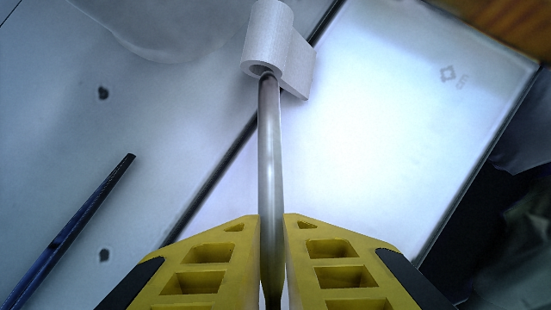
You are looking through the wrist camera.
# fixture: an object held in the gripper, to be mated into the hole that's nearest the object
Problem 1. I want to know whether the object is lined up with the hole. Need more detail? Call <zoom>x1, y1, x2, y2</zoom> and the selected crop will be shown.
<zoom>210, 40, 310, 140</zoom>
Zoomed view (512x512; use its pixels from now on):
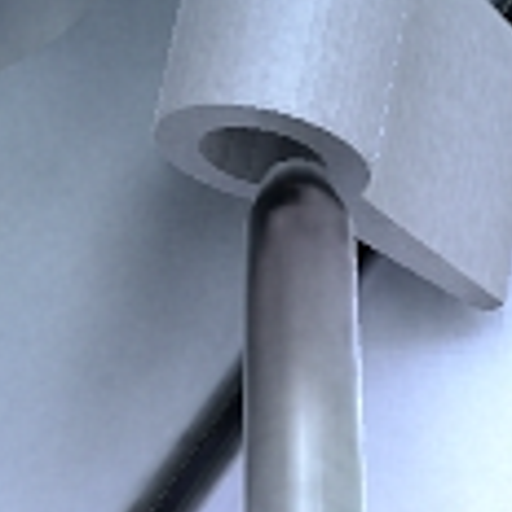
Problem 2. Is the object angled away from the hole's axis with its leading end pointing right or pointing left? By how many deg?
9° left
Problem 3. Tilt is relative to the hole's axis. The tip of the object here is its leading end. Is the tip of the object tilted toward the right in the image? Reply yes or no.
no
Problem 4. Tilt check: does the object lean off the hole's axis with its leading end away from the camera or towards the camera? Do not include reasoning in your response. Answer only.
Away
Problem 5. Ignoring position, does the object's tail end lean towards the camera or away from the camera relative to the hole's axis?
Towards
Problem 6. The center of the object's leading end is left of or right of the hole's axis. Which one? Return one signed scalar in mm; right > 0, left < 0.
3.4
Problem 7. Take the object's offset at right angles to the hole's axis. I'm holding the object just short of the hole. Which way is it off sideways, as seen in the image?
Right.
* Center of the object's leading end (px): [297, 182]
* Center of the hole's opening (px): [262, 158]
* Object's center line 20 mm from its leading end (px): [302, 371]
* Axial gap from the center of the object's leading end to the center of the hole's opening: 1.5 mm
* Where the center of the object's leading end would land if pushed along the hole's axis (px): [300, 166]
